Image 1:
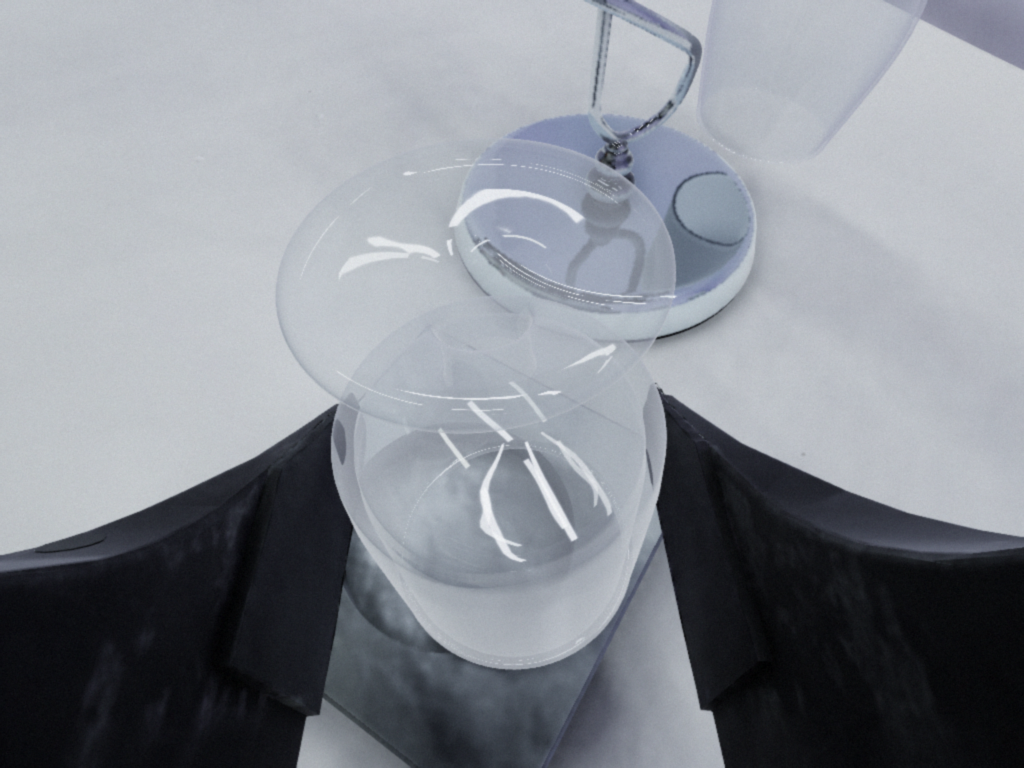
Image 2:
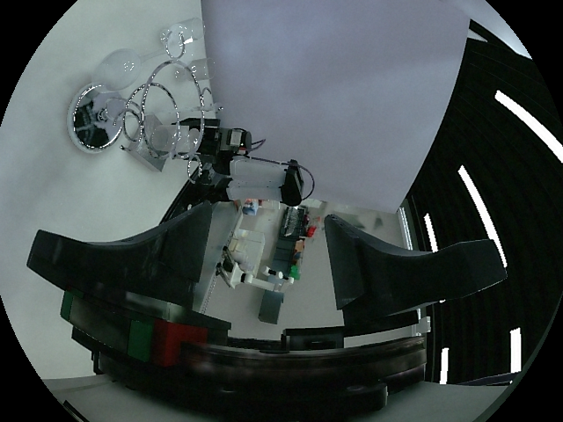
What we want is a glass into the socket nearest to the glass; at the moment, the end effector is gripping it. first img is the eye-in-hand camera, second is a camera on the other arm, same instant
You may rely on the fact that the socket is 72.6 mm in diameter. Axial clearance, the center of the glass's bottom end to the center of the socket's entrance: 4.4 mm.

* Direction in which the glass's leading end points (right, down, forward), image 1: [0.05, 0.58, 0.81]
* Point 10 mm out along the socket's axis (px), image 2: x=160, y=144
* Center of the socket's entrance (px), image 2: x=157, y=144
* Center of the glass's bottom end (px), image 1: x=514, y=543

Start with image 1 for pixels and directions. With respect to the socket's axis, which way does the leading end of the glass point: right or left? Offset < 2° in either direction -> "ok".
Right
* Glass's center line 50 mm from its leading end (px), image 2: x=174, y=138

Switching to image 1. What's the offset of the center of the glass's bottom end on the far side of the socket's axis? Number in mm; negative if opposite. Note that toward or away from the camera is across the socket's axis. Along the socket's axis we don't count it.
-8.6
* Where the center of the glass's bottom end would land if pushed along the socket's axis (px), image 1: x=514, y=548
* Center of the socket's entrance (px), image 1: x=455, y=525
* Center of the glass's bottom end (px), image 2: x=160, y=137

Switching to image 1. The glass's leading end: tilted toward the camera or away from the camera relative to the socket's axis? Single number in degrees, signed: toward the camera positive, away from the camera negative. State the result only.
2.0
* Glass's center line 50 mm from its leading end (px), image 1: x=503, y=462
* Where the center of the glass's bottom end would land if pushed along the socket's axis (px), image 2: x=159, y=137

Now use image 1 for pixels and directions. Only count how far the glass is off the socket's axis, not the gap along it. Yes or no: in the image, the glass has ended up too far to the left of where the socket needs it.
No
